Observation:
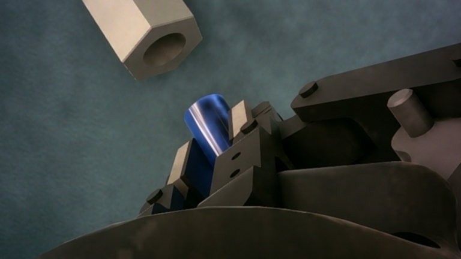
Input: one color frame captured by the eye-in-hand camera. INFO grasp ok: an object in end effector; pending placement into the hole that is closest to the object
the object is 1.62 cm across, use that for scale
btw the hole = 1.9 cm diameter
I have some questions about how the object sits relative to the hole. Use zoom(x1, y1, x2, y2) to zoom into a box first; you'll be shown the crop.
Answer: zoom(90, 0, 290, 200)
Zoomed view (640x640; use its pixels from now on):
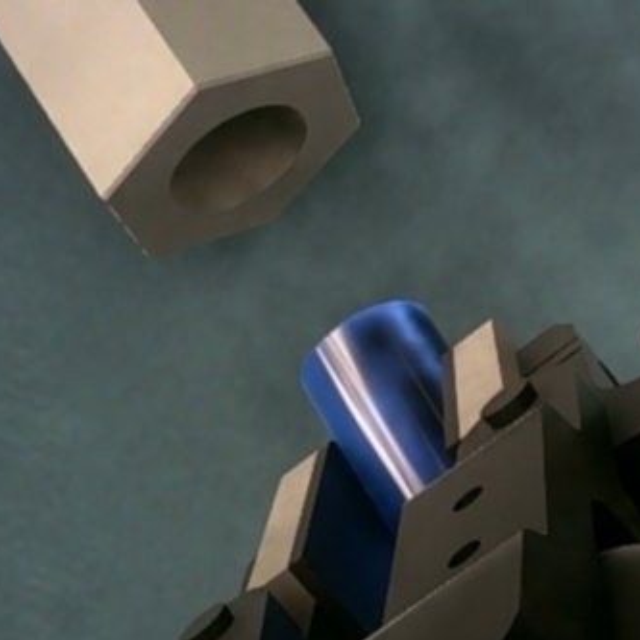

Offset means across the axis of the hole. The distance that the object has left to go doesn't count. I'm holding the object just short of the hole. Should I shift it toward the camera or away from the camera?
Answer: I should shift it away from the camera.

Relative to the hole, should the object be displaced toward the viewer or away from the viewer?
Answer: Away from the viewer

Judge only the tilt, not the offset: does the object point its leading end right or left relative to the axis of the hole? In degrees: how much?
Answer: right, 2°

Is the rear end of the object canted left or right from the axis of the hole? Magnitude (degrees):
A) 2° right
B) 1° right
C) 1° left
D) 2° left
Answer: D

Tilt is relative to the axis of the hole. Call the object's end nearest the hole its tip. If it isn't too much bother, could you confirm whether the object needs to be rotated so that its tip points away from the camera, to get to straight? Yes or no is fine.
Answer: No

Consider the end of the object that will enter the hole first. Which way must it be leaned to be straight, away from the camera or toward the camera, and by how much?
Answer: Toward the camera, 7°
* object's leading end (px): (365,349)
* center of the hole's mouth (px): (238,161)
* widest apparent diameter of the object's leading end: 146 px
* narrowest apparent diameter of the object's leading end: 69 px
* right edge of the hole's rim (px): (304,117)
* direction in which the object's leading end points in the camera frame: [-0.49, -0.76, 0.42]
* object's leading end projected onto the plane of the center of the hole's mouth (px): (225,144)
